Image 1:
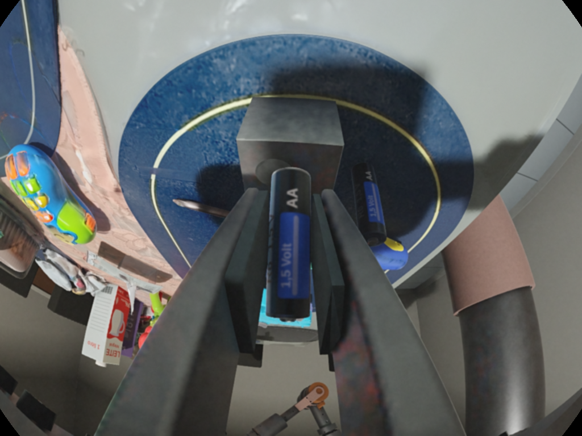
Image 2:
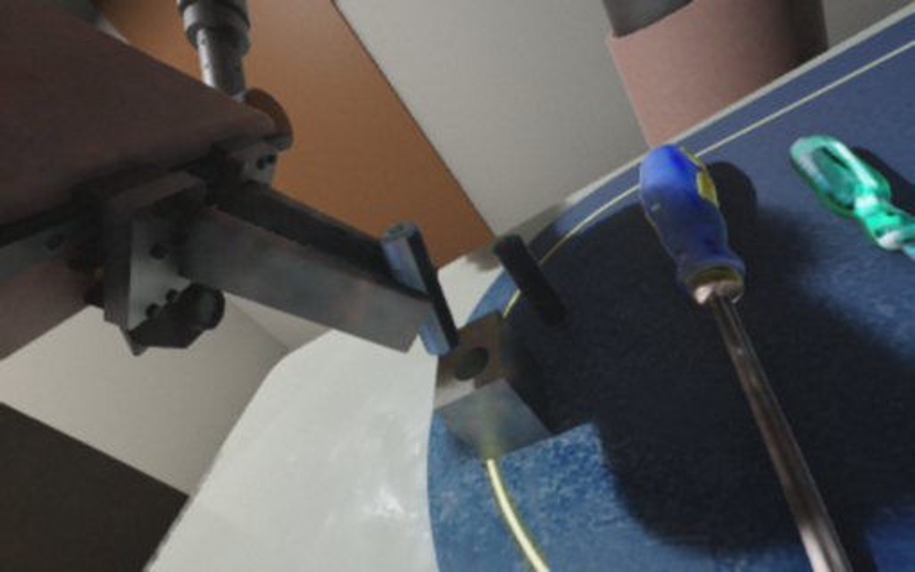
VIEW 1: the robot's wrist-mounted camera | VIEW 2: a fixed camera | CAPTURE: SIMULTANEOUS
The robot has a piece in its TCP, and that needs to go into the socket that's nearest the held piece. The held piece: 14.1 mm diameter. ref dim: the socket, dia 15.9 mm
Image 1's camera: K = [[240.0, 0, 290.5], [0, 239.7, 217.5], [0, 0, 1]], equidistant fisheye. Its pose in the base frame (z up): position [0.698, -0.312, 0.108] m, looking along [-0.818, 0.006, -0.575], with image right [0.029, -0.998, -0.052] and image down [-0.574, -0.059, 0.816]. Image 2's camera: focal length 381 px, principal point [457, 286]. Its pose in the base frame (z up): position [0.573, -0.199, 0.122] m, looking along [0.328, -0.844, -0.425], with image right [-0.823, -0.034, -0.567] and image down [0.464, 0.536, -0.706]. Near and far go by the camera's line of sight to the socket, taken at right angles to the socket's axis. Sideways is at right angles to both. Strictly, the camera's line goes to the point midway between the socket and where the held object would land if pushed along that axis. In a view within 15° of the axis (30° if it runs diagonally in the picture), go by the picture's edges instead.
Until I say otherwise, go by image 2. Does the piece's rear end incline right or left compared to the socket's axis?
right

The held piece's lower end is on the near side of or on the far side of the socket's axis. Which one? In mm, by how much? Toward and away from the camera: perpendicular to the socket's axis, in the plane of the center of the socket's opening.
10 mm to the far side

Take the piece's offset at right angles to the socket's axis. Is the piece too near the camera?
No

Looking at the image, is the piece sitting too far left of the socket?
Yes
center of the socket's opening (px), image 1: [274, 173]
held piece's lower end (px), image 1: [291, 175]
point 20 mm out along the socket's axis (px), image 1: [269, 212]
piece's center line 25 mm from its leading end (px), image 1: [289, 243]
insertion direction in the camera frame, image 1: [0.05, -0.82, 0.58]
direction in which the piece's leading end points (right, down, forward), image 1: [0.02, -0.95, 0.30]
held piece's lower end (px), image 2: [443, 344]
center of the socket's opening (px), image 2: [471, 363]
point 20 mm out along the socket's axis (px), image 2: [439, 328]
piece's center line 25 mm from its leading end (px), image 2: [421, 291]
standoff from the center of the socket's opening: 8 mm
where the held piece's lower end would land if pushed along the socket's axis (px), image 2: [455, 358]
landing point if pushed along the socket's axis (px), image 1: [292, 160]
